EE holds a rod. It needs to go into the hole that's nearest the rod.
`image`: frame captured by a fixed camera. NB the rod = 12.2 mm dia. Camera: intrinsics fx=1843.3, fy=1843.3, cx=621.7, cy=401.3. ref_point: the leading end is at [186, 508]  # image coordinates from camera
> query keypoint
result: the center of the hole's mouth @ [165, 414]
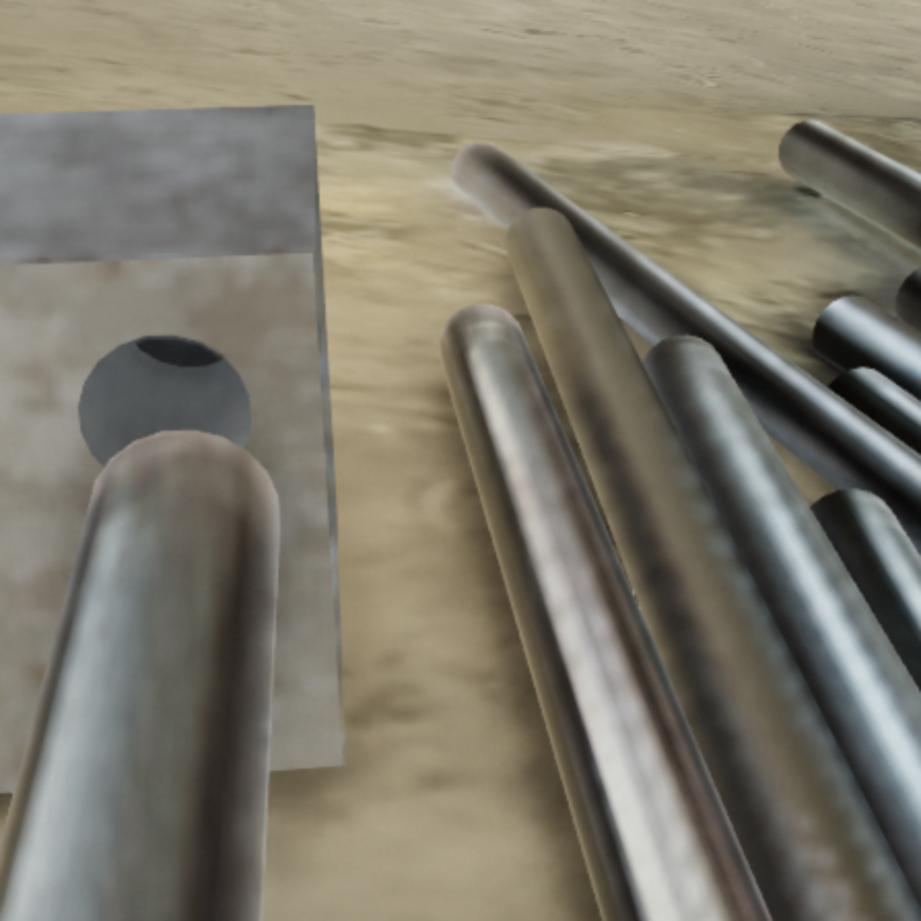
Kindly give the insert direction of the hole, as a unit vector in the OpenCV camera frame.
[-0.16, -0.35, 0.92]
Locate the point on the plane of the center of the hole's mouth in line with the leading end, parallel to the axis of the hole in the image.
[204, 388]
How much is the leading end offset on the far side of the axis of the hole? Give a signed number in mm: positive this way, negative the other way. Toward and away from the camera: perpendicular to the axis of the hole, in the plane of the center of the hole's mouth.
-3
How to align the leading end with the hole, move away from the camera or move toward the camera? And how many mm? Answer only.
away, 3 mm
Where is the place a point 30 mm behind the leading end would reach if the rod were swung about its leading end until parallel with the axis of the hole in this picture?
[150, 745]
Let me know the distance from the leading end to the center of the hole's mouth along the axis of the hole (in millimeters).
23 mm
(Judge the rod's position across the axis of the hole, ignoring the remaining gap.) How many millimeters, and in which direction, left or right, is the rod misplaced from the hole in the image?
3 mm, right
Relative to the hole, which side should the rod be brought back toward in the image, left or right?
Left
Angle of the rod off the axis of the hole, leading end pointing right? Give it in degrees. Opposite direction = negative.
0
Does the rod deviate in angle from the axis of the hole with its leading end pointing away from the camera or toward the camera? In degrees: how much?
toward, 2 deg
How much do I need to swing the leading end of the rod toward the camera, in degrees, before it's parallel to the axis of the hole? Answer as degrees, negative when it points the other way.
-2
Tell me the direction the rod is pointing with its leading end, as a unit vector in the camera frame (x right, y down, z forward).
[-0.15, -0.39, 0.91]
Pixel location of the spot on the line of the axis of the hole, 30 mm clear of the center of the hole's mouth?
[131, 585]
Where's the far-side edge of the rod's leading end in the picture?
[171, 589]
